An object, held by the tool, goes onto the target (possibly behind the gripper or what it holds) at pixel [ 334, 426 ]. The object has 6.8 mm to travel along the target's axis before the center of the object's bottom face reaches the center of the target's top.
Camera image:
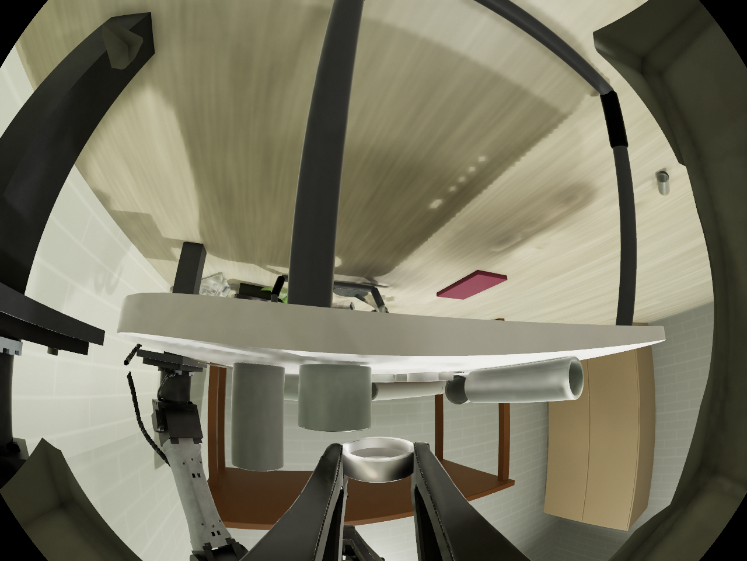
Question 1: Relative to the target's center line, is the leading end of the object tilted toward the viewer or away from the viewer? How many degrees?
Toward, 6.3°
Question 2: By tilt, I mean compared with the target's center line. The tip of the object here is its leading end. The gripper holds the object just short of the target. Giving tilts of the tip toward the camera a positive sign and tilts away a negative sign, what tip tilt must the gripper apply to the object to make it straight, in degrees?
-6.3°
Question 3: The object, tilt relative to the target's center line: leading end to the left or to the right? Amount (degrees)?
Left, 1.0°
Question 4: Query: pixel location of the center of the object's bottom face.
[378, 447]
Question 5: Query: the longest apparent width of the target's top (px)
74 px
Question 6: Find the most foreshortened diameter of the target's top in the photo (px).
11 px
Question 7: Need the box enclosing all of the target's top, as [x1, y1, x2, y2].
[297, 421, 371, 432]
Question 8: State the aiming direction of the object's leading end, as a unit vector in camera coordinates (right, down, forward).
[-0.01, -0.97, 0.23]
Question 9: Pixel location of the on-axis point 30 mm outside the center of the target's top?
[334, 501]
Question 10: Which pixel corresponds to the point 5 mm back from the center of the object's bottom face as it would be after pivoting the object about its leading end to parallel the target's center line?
[378, 460]
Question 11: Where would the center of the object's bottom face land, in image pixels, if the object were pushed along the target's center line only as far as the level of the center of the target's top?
[378, 428]
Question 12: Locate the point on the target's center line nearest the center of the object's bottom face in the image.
[334, 444]
